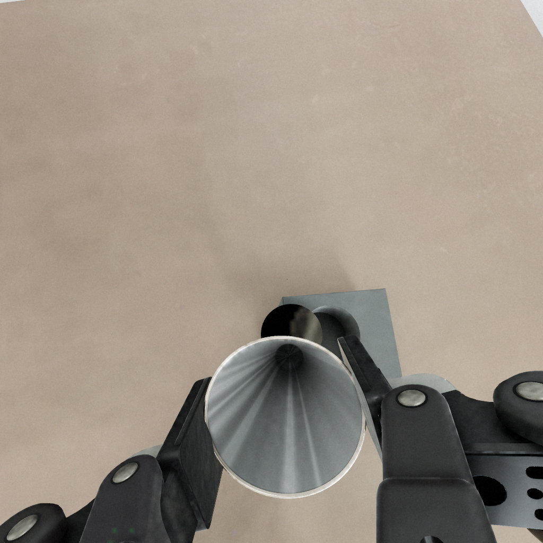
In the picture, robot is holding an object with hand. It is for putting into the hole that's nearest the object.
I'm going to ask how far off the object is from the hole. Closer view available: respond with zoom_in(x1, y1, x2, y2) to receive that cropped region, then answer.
zoom_in(160, 190, 470, 500)
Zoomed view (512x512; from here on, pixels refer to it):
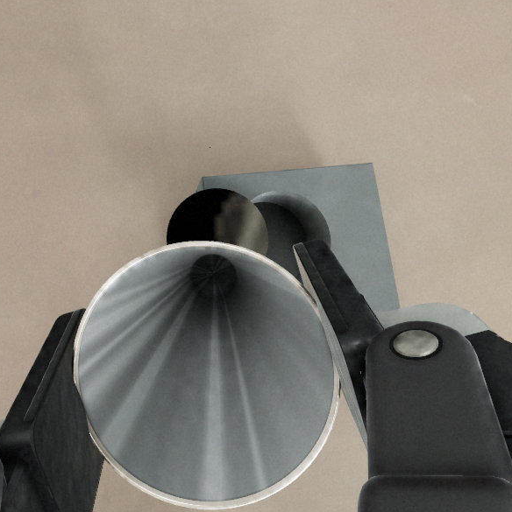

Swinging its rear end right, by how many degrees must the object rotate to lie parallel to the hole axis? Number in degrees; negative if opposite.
7

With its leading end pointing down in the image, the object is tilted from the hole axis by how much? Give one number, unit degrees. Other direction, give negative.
-15

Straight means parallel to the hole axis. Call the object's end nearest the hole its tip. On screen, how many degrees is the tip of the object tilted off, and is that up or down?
15°, up

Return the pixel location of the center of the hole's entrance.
[282, 239]

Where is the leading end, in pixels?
[217, 238]

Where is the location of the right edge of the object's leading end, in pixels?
[268, 240]

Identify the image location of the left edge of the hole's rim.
[233, 239]

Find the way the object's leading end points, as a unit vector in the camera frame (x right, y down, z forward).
[0.08, -0.01, 1.00]

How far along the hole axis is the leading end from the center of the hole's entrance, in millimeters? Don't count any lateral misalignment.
Can't tell exactly from nearly end-on: about 7 to 31 mm. A side view would help.

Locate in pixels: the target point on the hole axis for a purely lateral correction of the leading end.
[290, 236]

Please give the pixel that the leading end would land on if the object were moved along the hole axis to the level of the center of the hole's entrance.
[213, 240]
